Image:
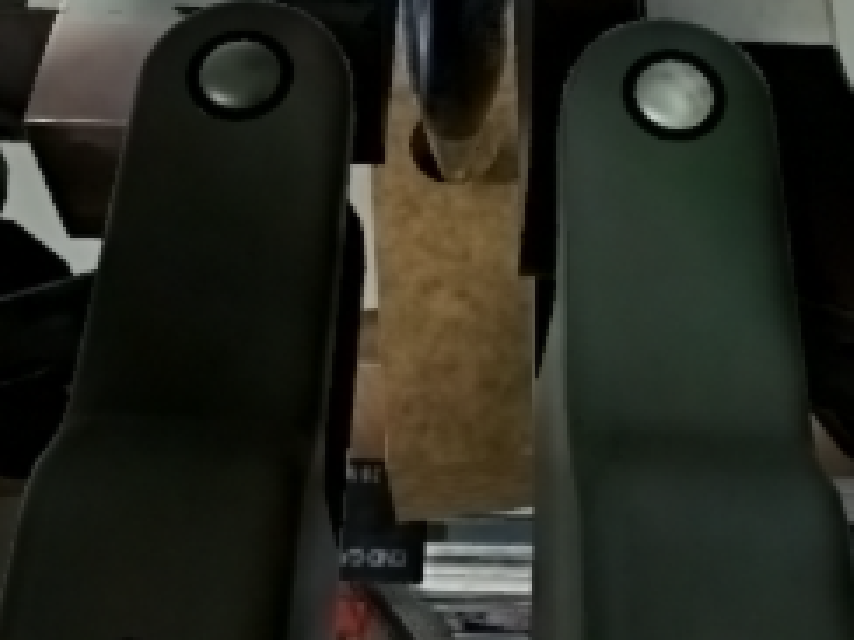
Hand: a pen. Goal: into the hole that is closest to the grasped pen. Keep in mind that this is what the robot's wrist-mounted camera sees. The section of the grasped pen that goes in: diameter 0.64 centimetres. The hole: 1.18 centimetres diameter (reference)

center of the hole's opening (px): (454, 143)
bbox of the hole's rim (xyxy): [409, 105, 498, 184]
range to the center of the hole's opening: 18.0 cm
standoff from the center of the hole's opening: 5.0 mm
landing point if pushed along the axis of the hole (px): (454, 192)
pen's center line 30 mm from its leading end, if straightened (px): (450, 50)
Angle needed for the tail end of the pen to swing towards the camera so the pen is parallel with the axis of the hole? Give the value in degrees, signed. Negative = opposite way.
-0.2
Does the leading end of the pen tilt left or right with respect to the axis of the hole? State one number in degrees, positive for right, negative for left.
-1.0
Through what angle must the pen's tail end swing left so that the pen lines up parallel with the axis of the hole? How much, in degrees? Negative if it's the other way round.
+1.0
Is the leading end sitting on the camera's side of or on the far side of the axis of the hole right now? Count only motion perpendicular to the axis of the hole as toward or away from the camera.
camera's side
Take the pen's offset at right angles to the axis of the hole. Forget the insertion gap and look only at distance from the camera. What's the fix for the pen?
Move it away from the camera.
